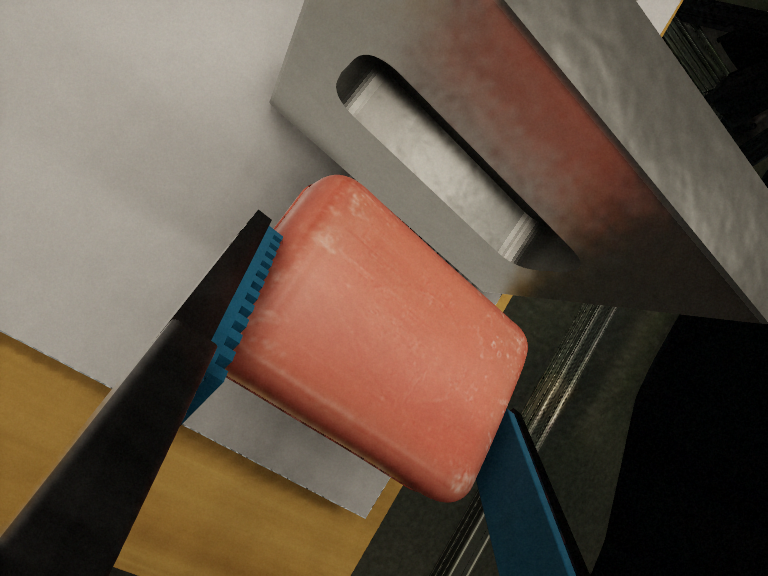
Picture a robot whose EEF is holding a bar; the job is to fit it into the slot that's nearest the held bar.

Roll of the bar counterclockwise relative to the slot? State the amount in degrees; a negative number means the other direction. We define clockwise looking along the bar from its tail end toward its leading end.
-2

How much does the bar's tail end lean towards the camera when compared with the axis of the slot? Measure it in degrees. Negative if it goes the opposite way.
12

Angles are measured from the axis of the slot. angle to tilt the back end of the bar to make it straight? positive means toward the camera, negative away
-12°

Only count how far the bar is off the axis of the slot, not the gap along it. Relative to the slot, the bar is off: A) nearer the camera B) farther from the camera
B

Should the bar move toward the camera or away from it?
toward

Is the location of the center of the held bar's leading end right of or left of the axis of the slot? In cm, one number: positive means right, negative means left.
0.57

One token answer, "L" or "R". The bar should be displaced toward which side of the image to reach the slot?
L

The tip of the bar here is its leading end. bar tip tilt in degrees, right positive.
-5

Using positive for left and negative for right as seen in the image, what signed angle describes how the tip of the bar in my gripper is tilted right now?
5°

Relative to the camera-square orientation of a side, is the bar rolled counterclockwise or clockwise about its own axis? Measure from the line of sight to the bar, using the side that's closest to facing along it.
clockwise
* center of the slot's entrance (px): (458, 181)
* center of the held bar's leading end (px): (426, 262)
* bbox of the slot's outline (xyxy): [337, 55, 580, 271]
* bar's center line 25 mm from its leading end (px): (385, 335)
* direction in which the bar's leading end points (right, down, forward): [0.47, -0.80, 0.37]
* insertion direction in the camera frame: [0.57, -0.80, 0.17]
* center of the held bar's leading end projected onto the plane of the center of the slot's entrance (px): (466, 204)
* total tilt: 13 degrees
